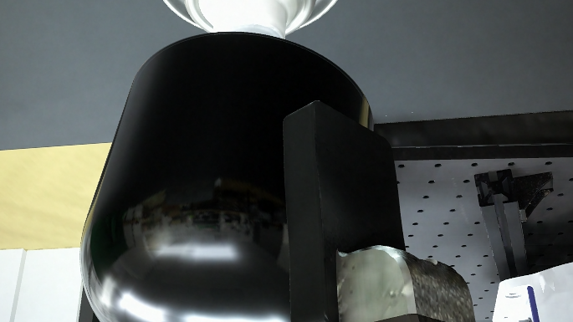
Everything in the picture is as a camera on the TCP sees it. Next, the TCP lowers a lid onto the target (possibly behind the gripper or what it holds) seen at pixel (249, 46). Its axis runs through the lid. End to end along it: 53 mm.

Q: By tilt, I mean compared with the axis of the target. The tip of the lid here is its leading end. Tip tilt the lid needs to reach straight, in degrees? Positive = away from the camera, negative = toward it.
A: -8°
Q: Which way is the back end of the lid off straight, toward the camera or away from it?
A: Toward the camera, by 8°.
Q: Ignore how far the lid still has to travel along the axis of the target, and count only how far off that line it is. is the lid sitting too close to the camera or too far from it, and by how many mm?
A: too close to the camera, 1.6 mm
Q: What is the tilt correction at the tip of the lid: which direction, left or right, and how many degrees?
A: Left, 9°
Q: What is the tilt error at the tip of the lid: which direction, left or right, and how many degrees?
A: Right, 9°
